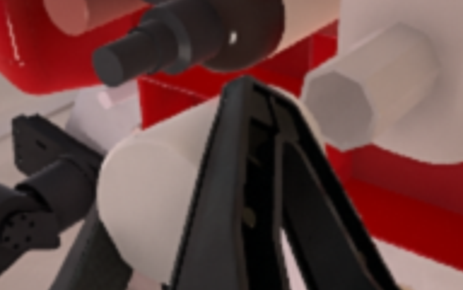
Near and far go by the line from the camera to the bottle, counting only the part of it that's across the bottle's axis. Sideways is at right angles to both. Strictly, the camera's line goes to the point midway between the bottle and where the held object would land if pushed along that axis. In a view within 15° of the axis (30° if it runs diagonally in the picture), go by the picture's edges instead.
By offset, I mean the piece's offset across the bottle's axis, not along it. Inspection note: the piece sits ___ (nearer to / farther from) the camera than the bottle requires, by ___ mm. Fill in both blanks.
Nearer to, 2 mm
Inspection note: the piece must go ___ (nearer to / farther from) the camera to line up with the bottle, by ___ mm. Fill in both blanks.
Farther from, 2 mm
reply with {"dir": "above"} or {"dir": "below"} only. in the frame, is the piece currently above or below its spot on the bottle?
{"dir": "above"}
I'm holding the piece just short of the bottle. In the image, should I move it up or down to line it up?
down
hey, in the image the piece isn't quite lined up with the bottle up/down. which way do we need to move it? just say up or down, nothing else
down
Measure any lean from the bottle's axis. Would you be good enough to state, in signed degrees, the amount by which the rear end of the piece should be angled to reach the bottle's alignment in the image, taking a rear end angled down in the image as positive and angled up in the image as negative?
+2°
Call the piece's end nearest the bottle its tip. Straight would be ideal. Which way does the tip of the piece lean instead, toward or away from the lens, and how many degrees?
Away from the lens, 13°
